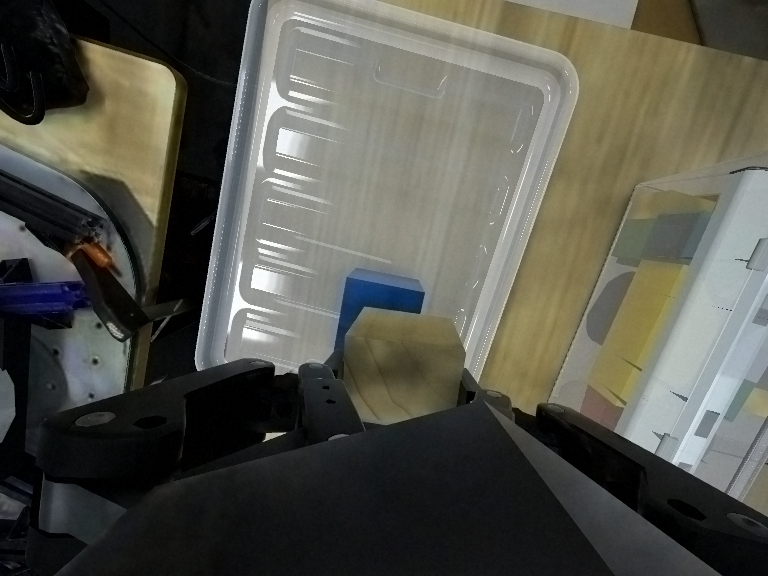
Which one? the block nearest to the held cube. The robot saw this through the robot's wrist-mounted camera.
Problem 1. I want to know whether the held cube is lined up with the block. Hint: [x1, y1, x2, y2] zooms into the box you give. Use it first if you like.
[270, 230, 490, 450]
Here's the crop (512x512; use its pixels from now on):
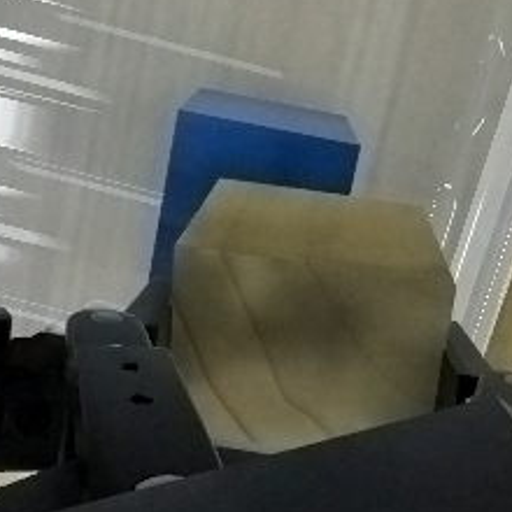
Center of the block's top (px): (252, 215)
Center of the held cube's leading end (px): (307, 290)
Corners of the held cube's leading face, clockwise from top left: (219, 177), (424, 205), (392, 400), (198, 369)
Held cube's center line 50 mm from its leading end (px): (296, 395)
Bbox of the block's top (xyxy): [146, 108, 362, 317]
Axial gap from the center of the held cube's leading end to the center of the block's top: 26.3 mm
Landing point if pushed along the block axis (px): (304, 254)
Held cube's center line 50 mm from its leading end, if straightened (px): (314, 398)

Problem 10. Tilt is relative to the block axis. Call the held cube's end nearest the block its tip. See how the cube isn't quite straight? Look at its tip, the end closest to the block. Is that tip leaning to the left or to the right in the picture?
Right

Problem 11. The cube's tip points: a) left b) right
b

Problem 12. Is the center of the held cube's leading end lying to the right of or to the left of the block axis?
Right

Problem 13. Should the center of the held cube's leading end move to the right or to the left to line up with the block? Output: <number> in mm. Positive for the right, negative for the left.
-15.5

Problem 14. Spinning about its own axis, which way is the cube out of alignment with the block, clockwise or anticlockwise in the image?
It's out anticlockwise.

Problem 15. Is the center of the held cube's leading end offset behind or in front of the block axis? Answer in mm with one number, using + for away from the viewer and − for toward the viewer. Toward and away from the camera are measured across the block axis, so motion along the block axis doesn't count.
10.9

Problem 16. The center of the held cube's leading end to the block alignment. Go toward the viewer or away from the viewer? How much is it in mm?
Toward, 10.9 mm
